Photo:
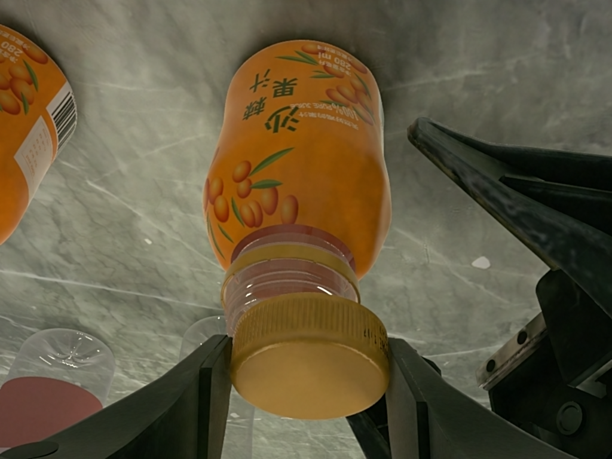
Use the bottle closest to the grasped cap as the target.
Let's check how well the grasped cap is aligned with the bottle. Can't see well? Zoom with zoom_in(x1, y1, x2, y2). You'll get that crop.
zoom_in(120, 179, 400, 459)
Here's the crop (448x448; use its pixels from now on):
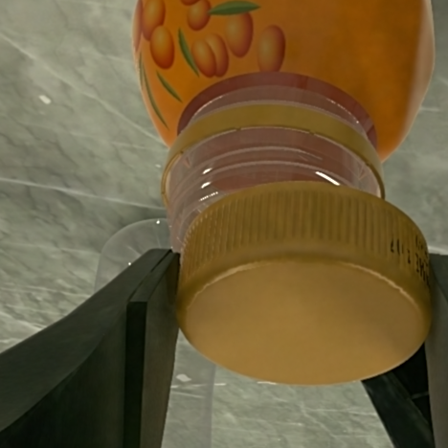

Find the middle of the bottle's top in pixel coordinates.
[269, 247]

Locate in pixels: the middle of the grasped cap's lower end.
[305, 258]

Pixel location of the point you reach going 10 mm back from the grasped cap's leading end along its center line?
[303, 312]

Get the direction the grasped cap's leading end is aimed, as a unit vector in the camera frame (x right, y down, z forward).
[0.04, -0.69, 0.72]

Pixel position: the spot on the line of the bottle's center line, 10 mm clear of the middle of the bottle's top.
[265, 298]

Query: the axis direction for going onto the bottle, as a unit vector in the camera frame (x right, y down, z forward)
[0.04, -0.71, 0.71]

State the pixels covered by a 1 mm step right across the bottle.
5.8

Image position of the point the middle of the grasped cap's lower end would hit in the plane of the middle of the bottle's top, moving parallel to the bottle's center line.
[306, 235]

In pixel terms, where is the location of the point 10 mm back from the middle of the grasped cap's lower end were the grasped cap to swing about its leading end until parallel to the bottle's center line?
[303, 312]

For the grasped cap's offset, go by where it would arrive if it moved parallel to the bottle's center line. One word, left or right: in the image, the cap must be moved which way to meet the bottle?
left

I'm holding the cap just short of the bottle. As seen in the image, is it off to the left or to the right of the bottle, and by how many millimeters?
To the right, 6 mm

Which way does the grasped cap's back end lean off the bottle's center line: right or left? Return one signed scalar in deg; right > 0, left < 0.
0

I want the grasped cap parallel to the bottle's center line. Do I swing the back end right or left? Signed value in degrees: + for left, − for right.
0

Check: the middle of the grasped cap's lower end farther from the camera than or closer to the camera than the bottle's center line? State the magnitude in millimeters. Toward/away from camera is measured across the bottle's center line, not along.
4 mm closer

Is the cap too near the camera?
Yes

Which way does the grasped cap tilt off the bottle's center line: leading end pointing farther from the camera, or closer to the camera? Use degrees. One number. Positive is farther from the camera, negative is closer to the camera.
1

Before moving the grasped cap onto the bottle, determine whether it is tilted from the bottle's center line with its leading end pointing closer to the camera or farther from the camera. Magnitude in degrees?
1° farther
